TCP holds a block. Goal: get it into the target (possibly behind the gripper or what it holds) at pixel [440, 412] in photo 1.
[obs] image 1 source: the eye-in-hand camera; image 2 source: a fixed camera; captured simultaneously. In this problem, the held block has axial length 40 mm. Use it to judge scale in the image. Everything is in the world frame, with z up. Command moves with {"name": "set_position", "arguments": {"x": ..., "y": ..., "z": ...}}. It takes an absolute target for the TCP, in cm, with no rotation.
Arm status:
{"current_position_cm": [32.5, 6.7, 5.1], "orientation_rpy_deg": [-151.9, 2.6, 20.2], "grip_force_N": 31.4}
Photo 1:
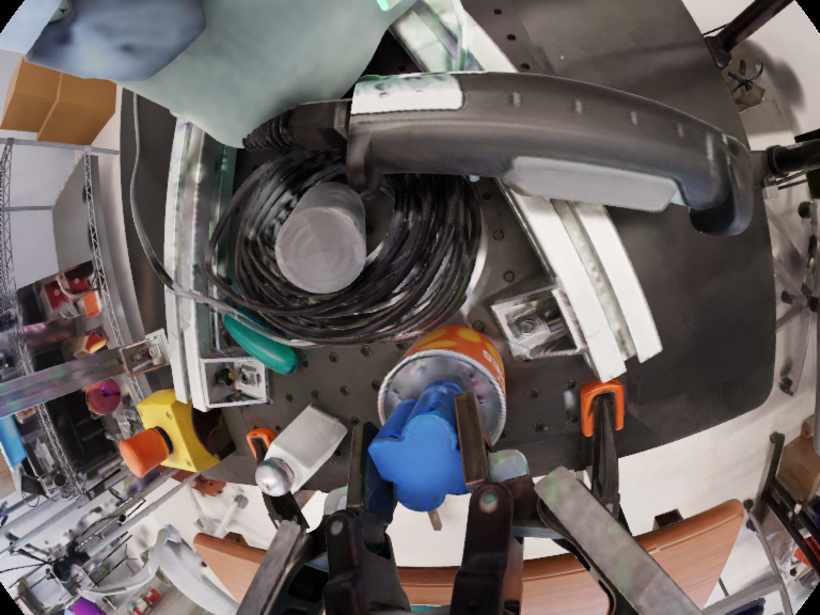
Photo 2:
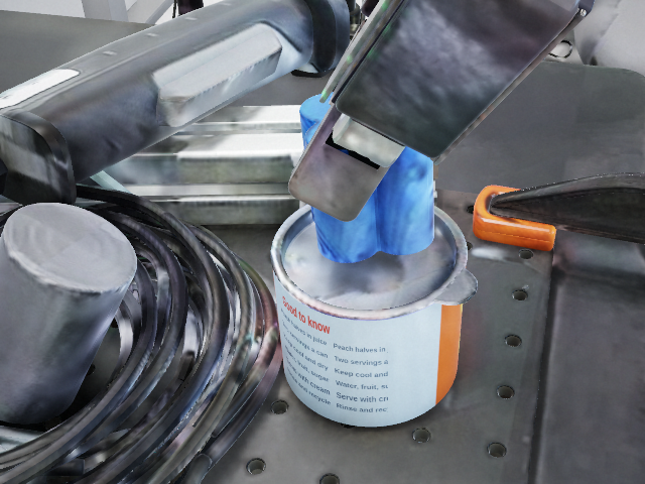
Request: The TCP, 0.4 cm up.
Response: {"name": "set_position", "arguments": {"x": 32.5, "y": 6.7, "z": 5.5}}
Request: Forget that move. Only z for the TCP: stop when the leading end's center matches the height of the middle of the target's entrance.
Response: {"name": "set_position", "arguments": {"x": 32.5, "y": 6.7, "z": 4.2}}
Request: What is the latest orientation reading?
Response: [-151.9, 2.6, 20.2]
